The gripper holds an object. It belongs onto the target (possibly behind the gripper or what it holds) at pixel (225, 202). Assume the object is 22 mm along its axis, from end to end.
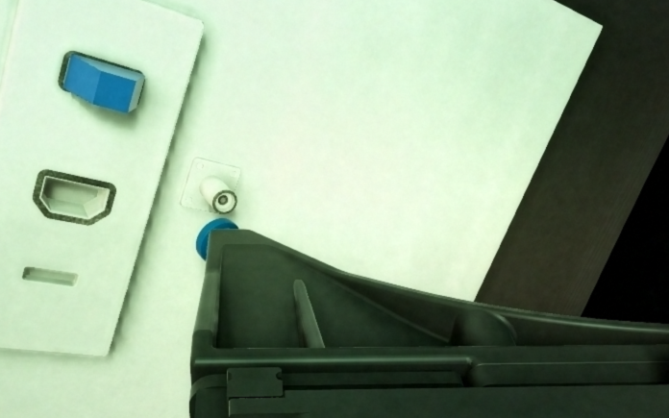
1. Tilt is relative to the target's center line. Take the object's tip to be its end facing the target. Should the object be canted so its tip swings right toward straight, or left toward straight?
Right
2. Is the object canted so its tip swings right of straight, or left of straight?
Left
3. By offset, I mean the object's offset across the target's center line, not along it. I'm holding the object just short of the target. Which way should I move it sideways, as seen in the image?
Right.
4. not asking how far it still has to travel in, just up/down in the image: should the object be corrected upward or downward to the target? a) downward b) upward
b
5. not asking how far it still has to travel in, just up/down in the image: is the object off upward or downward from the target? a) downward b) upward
a
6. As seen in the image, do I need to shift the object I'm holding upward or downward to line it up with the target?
upward
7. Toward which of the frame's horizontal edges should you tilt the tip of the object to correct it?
Toward the bottom edge
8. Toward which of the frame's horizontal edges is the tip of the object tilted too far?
Toward the top edge
